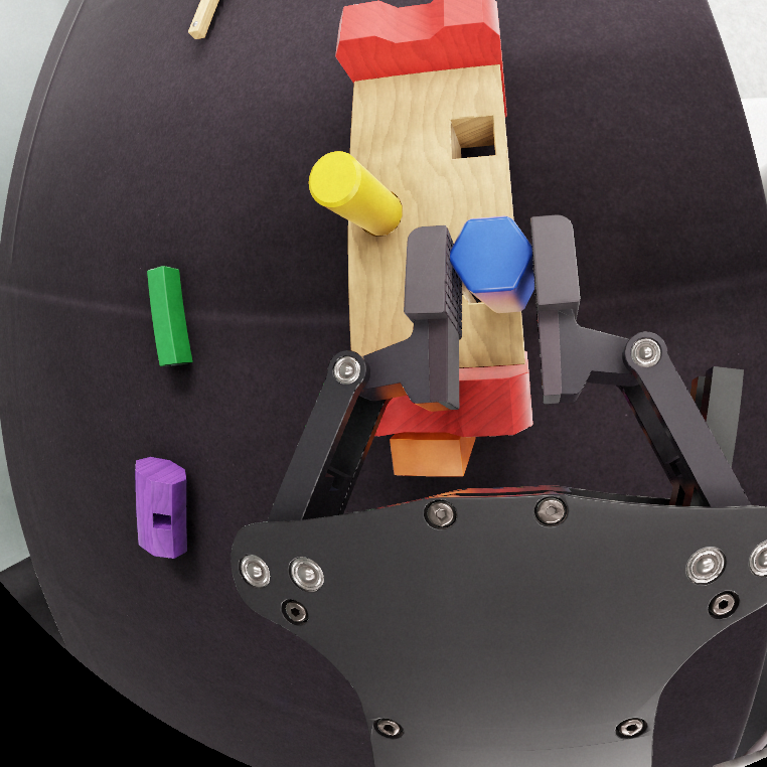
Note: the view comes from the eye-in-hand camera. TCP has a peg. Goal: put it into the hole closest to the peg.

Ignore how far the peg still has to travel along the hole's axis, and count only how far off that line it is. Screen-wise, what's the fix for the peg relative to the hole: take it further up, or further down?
Take it further up on the screen.
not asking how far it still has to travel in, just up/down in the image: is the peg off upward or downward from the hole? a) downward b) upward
a
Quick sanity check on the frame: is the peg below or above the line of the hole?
Below
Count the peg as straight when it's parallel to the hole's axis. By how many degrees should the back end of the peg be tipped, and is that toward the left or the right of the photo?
2°, toward the right.
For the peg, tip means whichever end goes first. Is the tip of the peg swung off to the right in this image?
Yes.
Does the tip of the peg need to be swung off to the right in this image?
No.
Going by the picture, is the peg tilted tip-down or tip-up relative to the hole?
tip-down
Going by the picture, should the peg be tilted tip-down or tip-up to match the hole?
tip-up
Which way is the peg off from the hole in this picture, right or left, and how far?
Right, 8.6 mm
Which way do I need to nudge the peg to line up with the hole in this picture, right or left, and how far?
Left, 8.6 mm
